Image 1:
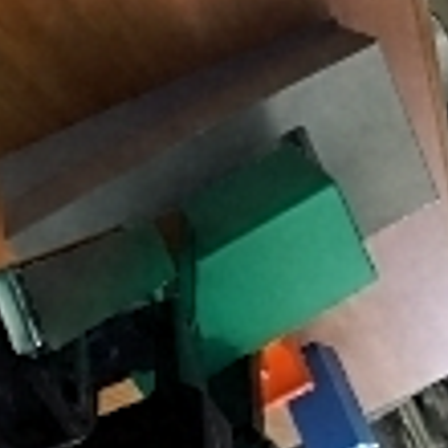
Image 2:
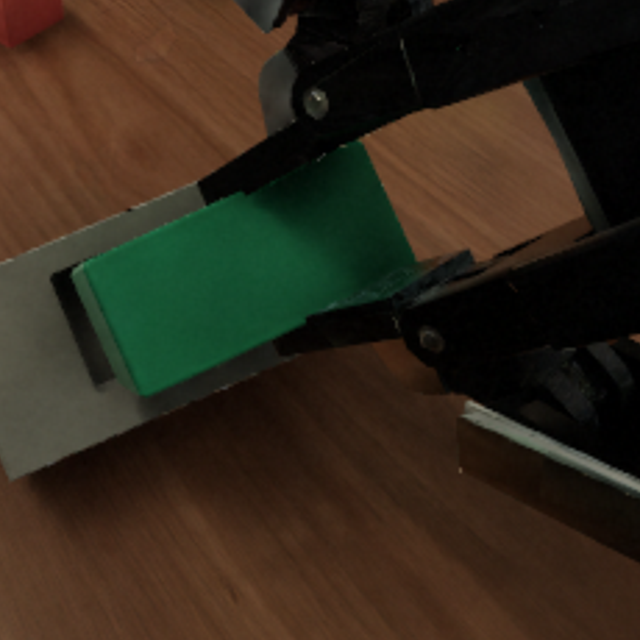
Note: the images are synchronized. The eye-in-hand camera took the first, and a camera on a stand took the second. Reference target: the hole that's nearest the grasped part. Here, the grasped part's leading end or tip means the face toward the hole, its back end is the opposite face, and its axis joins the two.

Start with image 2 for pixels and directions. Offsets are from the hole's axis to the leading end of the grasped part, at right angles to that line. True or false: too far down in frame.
False

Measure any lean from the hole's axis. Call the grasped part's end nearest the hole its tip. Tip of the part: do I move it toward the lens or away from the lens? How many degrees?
Toward the lens, 2°

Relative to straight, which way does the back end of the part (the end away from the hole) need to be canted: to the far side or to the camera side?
Far side

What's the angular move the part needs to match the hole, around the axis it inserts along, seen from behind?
2 degrees clockwise

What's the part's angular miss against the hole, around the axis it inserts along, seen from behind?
2 degrees counterclockwise

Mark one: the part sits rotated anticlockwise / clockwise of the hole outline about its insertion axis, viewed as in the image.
anticlockwise

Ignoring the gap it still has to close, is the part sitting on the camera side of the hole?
No

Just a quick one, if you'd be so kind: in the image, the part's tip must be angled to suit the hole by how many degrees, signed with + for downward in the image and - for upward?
-3°

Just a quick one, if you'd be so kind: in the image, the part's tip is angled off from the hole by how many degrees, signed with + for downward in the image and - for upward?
+3°

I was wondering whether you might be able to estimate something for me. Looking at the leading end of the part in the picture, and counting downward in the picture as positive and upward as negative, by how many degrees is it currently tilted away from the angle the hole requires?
+3°
